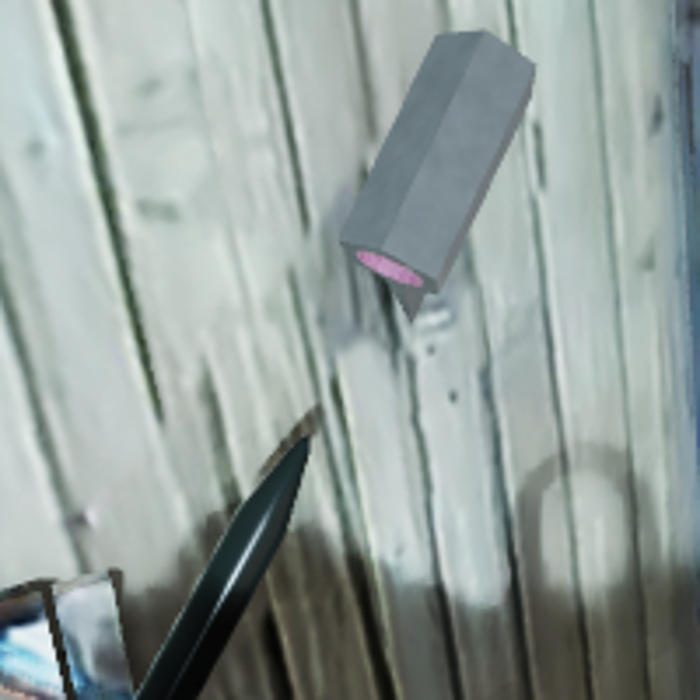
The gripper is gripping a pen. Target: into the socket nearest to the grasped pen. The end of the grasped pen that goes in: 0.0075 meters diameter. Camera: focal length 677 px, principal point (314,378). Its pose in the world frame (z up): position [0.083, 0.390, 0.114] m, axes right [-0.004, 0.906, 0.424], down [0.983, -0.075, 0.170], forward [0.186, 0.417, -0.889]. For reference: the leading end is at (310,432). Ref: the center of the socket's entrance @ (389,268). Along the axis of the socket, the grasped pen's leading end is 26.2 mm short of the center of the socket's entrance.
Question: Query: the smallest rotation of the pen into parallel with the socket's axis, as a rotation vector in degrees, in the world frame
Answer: [1, 2, 5]

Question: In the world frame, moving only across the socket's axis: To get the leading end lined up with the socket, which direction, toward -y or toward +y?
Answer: +y

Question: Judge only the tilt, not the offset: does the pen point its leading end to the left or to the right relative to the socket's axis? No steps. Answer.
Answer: Right

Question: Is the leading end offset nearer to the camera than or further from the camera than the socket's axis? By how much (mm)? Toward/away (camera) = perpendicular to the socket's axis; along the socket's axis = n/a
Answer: Can't tell exactly from this view: probably between 6 mm nearer and 4 mm further. A closer look or another angle would help.

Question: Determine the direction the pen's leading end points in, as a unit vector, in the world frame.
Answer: [-0.84, 0.54, -0.04]

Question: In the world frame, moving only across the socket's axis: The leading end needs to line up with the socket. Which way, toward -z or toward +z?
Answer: -z
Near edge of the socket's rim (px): (392,262)
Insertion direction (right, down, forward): [0.43, -0.90, 0.03]
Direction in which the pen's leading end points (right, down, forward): [0.48, -0.87, 0.11]
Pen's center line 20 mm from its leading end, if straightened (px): (248,562)
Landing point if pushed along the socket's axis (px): (390,263)
